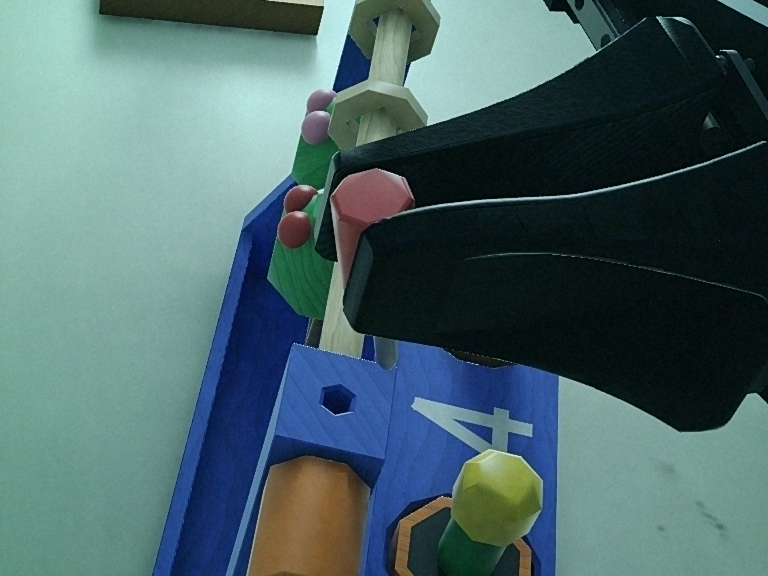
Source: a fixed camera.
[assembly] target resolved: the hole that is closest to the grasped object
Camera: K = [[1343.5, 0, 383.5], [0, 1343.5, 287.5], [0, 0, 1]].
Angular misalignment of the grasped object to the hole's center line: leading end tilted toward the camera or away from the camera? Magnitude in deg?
Away, 8°

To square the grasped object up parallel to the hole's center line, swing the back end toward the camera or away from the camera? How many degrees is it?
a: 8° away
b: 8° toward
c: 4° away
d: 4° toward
a

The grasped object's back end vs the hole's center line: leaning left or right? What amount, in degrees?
Left, 15°

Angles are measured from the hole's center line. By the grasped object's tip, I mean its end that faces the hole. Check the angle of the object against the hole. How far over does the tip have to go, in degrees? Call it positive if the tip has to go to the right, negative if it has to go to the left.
-15°

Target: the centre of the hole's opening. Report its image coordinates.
x=337, y=399

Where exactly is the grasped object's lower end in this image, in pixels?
x=387, y=366

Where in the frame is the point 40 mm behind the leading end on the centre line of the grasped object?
x=374, y=227

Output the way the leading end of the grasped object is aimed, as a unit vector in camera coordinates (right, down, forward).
[0.06, 0.63, 0.77]

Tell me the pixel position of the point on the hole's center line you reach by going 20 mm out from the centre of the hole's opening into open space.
x=359, y=335

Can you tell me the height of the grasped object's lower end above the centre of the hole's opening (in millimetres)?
13.0 mm

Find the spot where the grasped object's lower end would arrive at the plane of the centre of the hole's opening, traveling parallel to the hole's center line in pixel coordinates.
x=372, y=407

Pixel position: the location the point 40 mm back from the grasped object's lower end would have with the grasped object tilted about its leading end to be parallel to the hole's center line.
x=442, y=220
